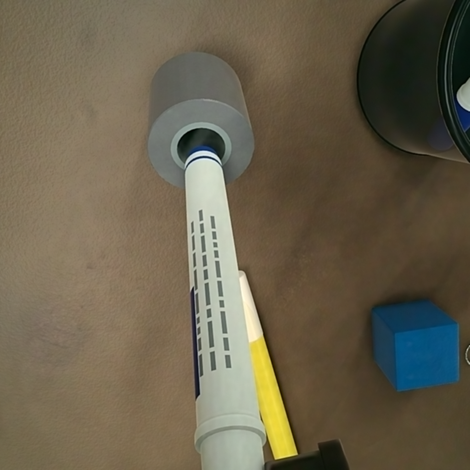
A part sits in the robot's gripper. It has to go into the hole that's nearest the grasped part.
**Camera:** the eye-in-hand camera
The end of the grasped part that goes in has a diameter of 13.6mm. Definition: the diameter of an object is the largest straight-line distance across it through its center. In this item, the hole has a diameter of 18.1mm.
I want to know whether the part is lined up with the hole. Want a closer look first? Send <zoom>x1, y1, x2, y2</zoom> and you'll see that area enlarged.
<zoom>80, 90, 260, 270</zoom>
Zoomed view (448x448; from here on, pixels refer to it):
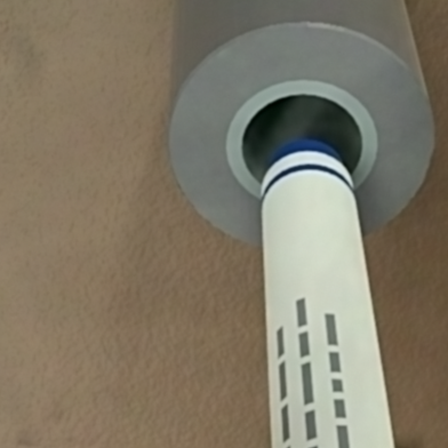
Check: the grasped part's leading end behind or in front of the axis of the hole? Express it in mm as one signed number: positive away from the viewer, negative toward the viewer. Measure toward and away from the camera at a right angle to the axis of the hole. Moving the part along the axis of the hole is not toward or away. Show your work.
Leading end at [305, 171], hole at [302, 147]
Gap along the axis ≈ 2.6 mm
Pushed straight in, it lands at [304, 161]
Its miss has a component of 14.1 px away from the viewer
Scale that way ≈ 5.64 px/mm
Offset = 14.1 / 5.64 = 2.5 mm
Answer: 2.5
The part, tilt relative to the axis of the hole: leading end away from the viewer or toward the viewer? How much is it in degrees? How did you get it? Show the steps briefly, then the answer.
If it were straight, the part would be seen about 34° from end-on
It's seen about 33° from end-on
Its rear end leans 34 - 33 = 1° toward the viewer, so its leading end points away from the viewer
Answer: Away, 1°
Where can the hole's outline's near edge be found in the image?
[296, 94]
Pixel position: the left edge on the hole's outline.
[241, 153]
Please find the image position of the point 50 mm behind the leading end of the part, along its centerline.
[328, 402]
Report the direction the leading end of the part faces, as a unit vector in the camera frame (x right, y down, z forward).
[-0.10, -0.67, 0.74]
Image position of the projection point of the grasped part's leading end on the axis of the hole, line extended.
[303, 157]
